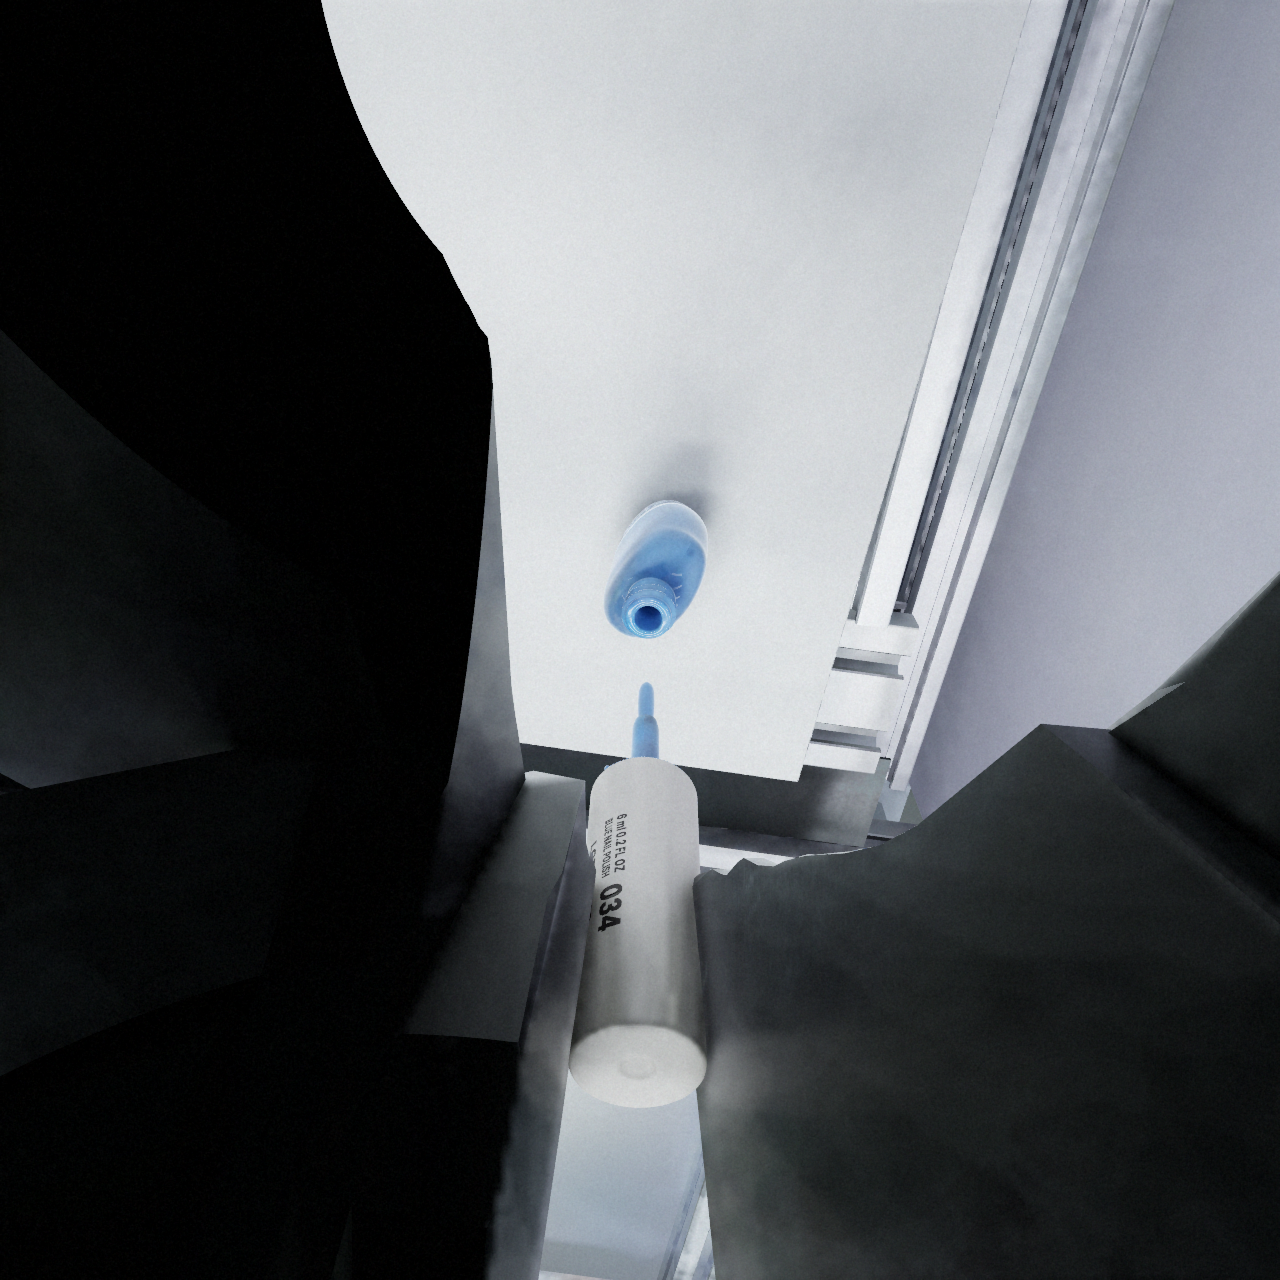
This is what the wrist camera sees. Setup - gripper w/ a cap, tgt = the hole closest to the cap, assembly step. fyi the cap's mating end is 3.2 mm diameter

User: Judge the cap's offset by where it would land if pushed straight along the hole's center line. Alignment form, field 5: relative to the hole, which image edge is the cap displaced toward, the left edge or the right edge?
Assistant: Right edge

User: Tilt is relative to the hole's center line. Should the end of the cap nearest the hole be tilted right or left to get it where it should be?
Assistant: right
